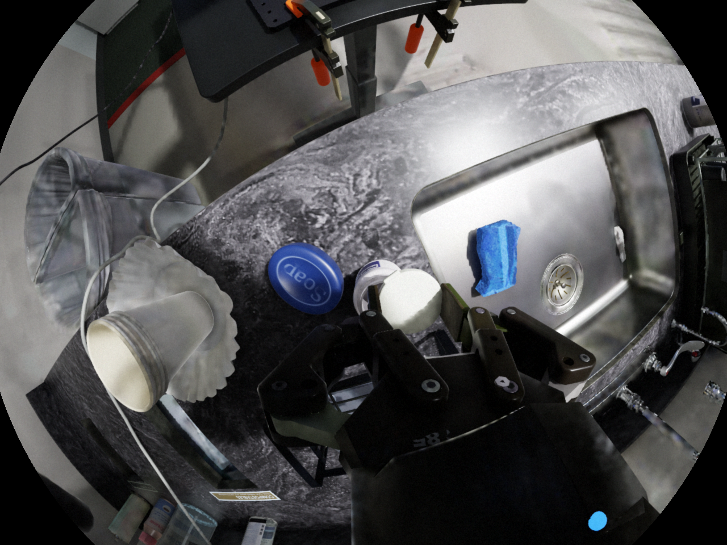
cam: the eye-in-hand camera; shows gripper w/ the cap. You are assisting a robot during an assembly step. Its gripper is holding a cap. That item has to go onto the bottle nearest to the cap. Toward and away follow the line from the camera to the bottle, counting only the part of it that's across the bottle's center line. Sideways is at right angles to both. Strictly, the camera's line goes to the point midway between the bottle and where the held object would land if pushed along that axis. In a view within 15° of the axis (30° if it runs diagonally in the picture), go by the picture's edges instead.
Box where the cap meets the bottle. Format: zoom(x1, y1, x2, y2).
zoom(340, 210, 490, 360)
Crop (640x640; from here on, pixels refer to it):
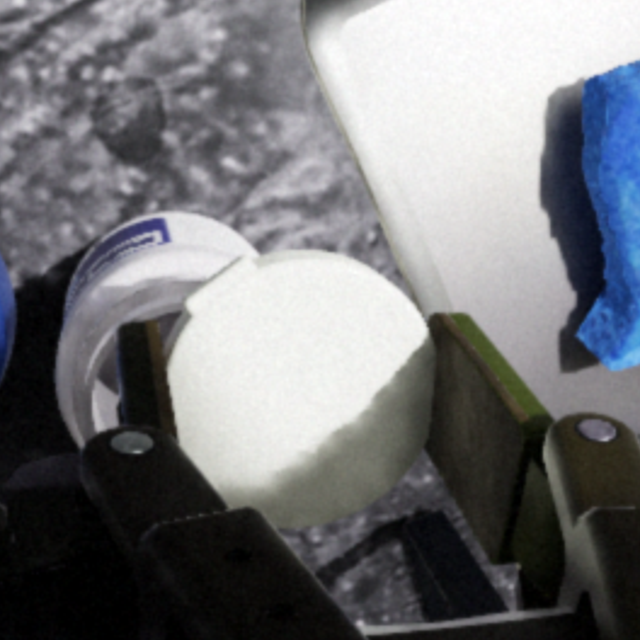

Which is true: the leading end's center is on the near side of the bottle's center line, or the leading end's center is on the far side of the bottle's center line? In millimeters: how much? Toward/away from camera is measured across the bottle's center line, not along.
Near side, 4.3 mm

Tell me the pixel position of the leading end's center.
[294, 384]

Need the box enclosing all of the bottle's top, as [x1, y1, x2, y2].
[83, 301, 294, 502]

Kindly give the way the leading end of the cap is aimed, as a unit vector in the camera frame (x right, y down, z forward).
[-0.03, -0.25, 0.97]

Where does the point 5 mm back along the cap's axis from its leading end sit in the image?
[301, 395]

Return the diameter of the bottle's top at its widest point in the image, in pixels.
214 px

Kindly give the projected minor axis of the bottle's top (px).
199 px

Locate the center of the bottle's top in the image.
[189, 405]

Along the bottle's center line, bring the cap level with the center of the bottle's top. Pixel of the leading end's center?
[275, 348]

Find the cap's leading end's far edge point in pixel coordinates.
[333, 499]

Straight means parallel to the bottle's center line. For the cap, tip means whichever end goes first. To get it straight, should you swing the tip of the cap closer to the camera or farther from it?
farther
